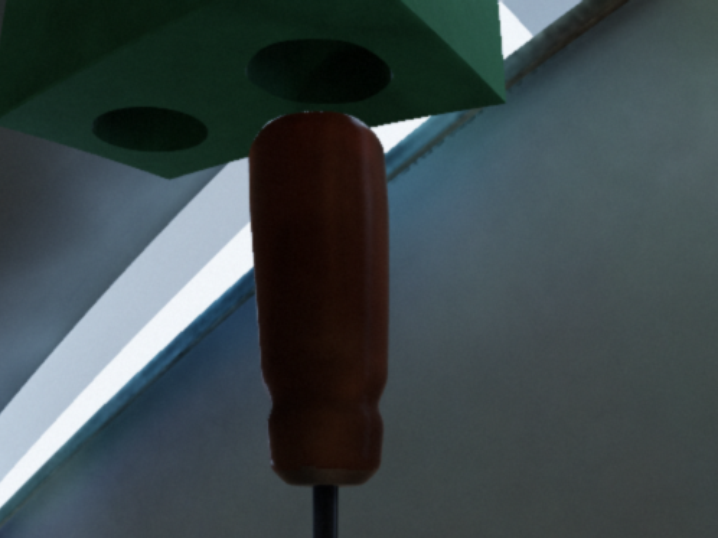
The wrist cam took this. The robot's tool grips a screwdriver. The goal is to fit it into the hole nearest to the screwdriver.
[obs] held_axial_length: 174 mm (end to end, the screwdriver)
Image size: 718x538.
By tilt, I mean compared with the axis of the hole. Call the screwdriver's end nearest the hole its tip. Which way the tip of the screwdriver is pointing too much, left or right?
It points too much to the left.
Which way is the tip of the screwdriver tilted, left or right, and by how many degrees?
Left, 4 degrees
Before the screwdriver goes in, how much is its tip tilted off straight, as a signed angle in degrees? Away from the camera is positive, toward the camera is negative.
+5°
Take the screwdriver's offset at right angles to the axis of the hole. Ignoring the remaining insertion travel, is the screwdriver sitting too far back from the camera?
No.
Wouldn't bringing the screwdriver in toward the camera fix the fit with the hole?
No
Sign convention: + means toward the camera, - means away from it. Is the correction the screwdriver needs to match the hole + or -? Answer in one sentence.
The correction is -.
